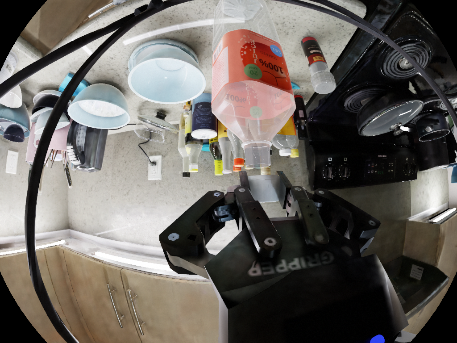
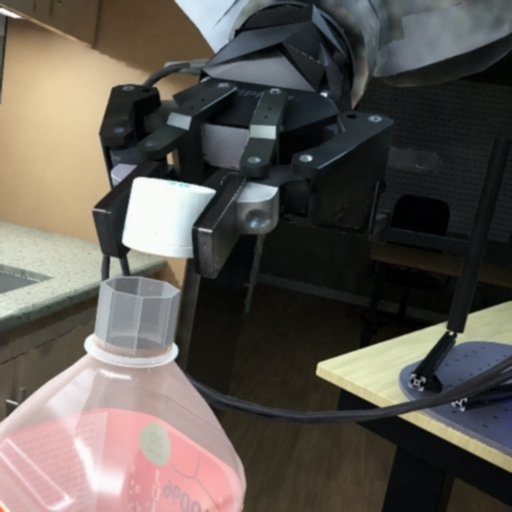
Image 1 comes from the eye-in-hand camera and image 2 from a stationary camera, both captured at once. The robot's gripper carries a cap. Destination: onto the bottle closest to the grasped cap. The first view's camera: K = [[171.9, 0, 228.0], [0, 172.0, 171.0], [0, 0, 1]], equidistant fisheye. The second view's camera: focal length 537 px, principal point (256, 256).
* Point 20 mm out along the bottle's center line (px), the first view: (259, 185)
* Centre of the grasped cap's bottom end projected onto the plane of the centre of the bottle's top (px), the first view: (261, 163)
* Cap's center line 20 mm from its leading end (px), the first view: (263, 197)
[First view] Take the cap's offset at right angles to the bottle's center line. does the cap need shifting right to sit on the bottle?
no
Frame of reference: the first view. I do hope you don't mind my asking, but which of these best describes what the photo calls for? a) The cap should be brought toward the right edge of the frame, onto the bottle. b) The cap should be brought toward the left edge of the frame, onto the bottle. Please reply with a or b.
b
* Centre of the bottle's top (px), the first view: (258, 165)
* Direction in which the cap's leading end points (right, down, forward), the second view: [-0.17, 0.97, 0.17]
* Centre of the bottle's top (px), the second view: (141, 286)
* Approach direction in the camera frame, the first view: [-0.03, -0.99, 0.13]
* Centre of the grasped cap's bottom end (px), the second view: (167, 248)
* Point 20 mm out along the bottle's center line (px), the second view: (149, 230)
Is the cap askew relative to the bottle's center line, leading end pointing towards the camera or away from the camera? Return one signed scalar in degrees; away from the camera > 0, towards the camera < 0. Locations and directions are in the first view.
0.4
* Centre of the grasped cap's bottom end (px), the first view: (262, 176)
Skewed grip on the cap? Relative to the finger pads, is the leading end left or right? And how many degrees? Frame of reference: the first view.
Left, 0.7°
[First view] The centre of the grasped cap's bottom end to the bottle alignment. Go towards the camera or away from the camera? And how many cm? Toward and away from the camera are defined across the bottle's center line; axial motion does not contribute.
Away, 1.3 cm
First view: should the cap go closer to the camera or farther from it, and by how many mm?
farther from the camera, 13 mm
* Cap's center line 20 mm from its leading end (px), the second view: (175, 193)
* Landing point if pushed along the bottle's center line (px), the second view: (162, 280)
